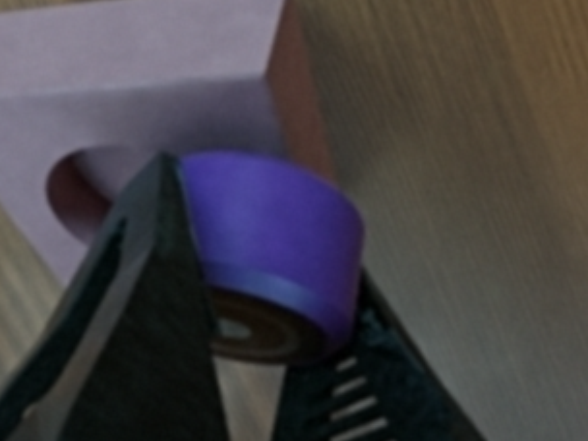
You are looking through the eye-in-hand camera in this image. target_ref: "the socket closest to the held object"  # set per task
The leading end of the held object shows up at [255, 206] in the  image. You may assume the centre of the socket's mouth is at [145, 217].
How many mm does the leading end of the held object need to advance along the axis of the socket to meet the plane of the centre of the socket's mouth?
3.2 mm
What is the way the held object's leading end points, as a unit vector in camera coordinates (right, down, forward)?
[0.21, -0.86, 0.47]
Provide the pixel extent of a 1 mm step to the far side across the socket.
2.4
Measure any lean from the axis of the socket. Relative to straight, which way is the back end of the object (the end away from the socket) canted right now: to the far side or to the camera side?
Far side
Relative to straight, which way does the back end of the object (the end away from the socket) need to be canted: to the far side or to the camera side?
Camera side
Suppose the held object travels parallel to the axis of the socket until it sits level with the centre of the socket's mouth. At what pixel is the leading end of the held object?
[257, 195]
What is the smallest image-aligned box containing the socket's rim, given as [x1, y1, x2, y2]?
[45, 145, 247, 275]
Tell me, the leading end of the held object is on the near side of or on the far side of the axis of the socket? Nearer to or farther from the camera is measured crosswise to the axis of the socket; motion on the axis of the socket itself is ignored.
Near side
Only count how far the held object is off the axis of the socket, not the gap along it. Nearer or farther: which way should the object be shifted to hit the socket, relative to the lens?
Farther
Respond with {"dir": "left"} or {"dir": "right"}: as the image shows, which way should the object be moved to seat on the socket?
{"dir": "left"}
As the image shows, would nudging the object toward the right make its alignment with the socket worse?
Yes
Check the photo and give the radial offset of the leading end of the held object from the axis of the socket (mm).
29.9 mm
